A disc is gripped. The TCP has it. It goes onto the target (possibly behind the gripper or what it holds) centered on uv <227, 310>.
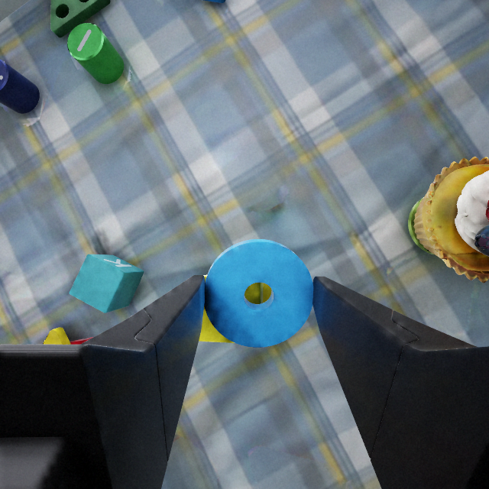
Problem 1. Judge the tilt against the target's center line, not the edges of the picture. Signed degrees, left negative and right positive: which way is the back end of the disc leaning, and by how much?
+8°

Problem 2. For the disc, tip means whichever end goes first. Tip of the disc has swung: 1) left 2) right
1

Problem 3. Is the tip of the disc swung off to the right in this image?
No.

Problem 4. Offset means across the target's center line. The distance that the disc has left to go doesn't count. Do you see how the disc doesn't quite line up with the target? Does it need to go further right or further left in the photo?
It needs to go further left.

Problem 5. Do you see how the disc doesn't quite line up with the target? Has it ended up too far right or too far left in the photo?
It's ended up too far right.

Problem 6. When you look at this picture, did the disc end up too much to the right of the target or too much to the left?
right

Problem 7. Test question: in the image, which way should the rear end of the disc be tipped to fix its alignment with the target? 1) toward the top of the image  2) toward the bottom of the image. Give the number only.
1

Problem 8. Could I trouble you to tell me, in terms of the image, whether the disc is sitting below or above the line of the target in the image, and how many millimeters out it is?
Above, 10.0 mm

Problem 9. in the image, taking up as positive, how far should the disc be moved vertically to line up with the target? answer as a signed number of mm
-10.0 mm
